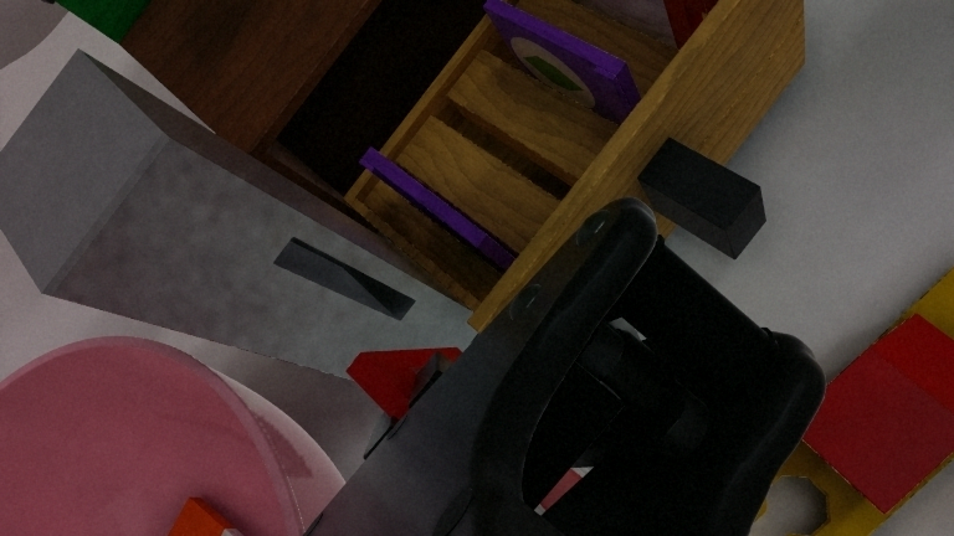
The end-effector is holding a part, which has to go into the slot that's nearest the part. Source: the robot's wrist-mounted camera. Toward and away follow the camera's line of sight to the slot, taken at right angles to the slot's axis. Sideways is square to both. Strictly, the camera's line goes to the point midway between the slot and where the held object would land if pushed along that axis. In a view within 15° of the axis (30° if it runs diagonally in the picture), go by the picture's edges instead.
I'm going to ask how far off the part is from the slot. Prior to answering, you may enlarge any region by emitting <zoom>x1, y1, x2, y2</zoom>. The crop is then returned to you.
<zoom>170, 6, 700, 536</zoom>
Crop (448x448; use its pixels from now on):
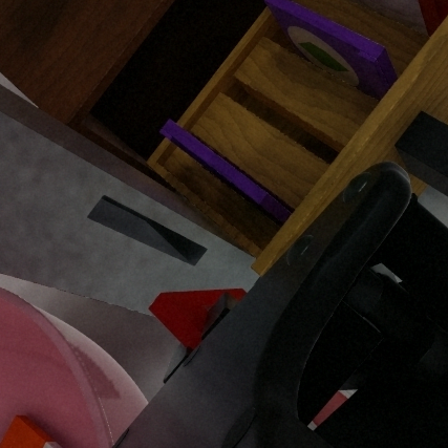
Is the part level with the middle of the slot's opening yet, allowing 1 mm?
No
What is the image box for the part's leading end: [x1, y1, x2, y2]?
[146, 287, 241, 308]
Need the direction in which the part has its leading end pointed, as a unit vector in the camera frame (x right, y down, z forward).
[-0.71, -0.62, 0.32]
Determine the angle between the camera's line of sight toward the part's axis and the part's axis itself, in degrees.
72
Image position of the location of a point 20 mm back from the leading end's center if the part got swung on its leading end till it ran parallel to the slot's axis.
(253, 346)
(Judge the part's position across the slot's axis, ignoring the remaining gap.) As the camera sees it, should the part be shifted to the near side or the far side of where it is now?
the near side
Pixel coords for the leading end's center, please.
(201, 296)
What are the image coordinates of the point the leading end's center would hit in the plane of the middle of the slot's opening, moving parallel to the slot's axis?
(151, 248)
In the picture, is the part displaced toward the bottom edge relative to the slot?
Yes
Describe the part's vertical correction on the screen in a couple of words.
Move it up
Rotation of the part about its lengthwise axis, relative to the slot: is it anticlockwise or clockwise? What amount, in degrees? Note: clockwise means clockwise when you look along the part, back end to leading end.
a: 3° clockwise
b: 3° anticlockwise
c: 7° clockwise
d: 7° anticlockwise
d
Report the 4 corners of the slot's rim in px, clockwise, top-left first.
(103, 194), (207, 249), (194, 266), (86, 217)
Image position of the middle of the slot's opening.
(155, 235)
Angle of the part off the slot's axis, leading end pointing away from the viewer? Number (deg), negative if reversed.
-13
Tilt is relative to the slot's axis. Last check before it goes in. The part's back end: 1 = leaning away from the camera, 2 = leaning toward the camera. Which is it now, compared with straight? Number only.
1
